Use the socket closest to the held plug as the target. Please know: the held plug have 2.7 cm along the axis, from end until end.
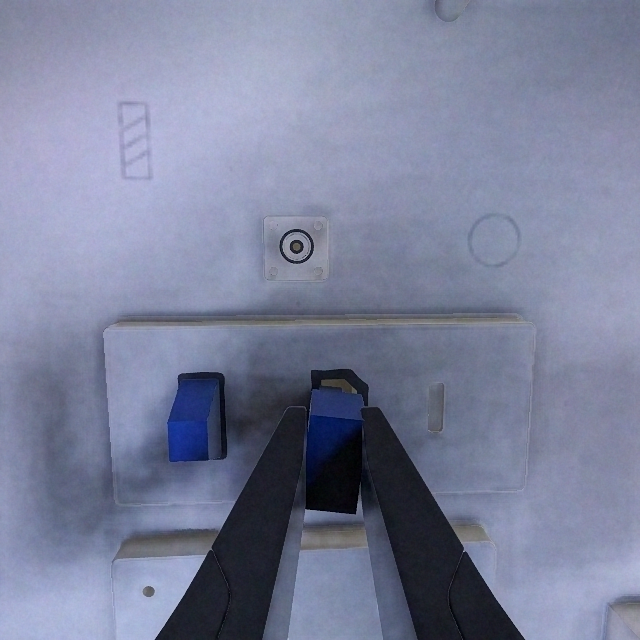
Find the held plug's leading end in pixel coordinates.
[330, 416]
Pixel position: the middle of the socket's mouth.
[338, 412]
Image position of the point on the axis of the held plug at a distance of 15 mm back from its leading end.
[332, 440]
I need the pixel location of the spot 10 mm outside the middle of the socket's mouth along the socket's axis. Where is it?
[342, 426]
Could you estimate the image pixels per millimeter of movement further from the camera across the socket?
3.5
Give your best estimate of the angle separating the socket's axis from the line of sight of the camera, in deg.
20
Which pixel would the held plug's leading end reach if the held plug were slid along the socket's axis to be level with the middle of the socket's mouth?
[330, 413]
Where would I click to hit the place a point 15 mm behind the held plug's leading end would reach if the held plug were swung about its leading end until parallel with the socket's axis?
[336, 438]
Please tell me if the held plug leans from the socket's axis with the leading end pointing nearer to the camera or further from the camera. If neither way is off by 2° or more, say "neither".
neither
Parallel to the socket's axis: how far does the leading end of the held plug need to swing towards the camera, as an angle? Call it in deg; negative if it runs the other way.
-1
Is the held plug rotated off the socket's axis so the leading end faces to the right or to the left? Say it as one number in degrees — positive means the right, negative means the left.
+5
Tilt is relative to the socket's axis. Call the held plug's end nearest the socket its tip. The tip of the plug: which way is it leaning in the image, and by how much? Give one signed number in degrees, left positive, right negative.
-5°
